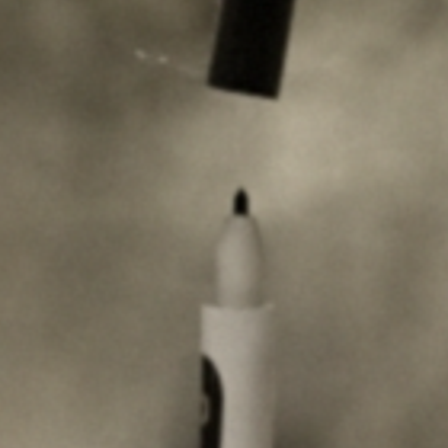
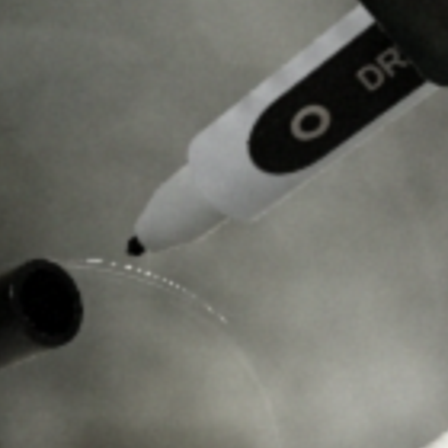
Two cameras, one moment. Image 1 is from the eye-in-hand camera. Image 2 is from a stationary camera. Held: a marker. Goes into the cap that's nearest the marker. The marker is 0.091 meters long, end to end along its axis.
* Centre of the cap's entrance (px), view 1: (241, 94)
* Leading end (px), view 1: (241, 185)
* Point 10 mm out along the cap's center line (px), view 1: (228, 167)
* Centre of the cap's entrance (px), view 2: (48, 301)
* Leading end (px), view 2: (125, 254)
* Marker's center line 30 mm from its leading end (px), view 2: (328, 100)
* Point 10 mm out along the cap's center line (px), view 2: (106, 275)
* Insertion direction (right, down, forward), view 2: [-0.68, 0.36, 0.64]
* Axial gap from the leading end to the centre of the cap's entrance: 12.1 mm
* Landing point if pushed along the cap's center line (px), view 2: (55, 286)
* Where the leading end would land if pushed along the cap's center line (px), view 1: (257, 97)
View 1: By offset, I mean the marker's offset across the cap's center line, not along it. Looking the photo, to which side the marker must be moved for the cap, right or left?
Left
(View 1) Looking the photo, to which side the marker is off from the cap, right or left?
Right
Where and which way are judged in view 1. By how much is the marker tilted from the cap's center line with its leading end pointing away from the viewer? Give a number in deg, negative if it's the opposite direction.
4
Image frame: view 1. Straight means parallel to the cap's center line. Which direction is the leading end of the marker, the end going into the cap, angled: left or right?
left
